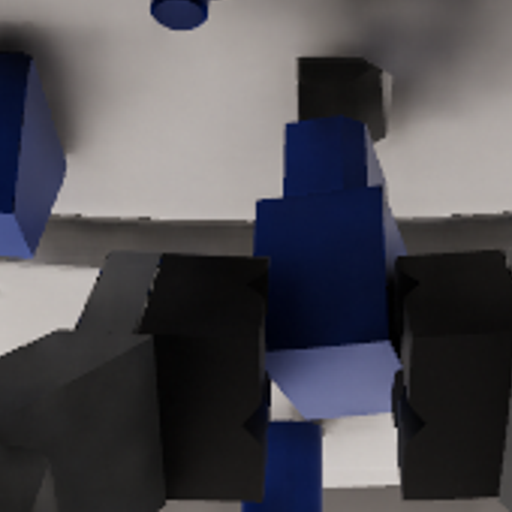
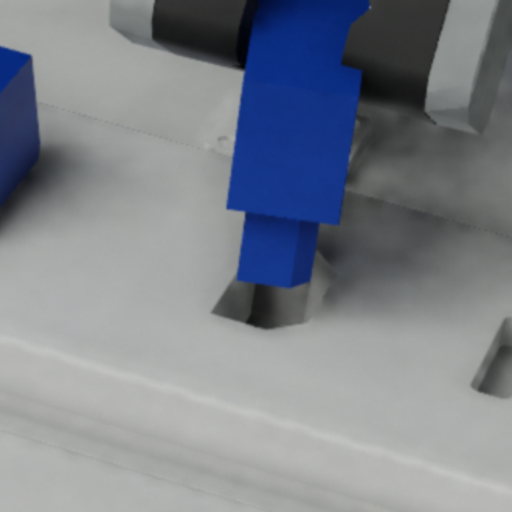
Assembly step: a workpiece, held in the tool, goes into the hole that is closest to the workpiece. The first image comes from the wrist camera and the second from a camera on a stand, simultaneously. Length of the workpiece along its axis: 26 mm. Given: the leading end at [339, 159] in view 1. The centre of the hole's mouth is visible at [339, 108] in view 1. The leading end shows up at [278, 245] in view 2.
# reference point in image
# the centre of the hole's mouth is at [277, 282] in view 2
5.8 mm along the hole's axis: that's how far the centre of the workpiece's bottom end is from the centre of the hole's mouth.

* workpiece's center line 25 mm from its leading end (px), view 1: [343, 374]
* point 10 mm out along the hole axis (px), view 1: [342, 184]
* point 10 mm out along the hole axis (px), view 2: [289, 206]
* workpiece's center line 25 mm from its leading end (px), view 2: [307, 48]
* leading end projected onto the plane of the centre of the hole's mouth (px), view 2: [271, 288]
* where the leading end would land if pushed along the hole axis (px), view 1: [338, 116]

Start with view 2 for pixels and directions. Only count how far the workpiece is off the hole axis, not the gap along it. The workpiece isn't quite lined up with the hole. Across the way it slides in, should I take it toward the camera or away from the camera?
away

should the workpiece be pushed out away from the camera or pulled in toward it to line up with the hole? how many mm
pushed out away from the camera, 1.5 mm

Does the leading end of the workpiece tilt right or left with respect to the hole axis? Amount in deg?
right, 1 degree

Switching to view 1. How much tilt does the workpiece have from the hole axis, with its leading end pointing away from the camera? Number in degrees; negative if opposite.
-1

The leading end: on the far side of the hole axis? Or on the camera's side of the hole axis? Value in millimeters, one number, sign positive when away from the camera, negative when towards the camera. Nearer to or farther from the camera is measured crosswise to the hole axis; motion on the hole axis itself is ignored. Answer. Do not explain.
+1.5
